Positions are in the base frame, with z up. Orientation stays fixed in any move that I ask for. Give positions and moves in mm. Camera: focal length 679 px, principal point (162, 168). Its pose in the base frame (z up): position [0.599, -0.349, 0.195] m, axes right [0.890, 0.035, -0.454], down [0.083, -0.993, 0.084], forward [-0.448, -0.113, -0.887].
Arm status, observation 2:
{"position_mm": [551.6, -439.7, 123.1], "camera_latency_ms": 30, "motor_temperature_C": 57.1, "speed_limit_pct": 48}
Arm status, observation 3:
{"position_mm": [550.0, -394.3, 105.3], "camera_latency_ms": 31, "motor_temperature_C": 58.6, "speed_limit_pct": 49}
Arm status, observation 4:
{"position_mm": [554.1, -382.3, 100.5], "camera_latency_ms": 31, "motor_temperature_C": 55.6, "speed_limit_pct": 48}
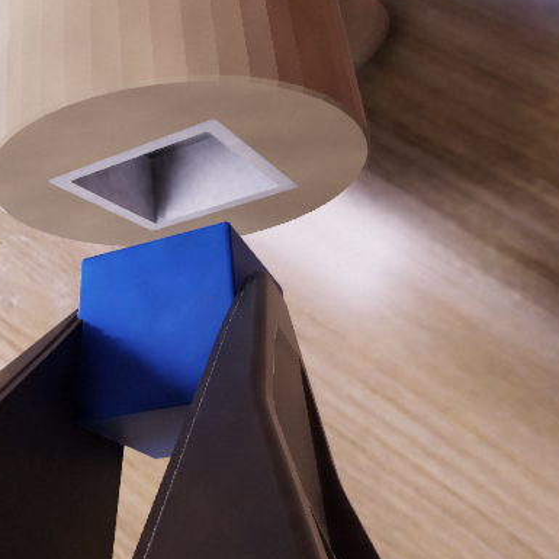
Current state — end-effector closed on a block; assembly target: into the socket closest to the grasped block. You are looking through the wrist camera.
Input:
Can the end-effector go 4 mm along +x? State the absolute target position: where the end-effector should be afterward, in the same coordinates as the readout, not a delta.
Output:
[558.1, -382.3, 100.5]

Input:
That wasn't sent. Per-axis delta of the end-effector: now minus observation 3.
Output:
[4.1, 12.0, -4.8]

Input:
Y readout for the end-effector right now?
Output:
-382.3

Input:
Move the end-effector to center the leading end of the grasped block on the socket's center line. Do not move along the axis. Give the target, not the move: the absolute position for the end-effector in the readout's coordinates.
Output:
[552.6, -384.9, 96.6]
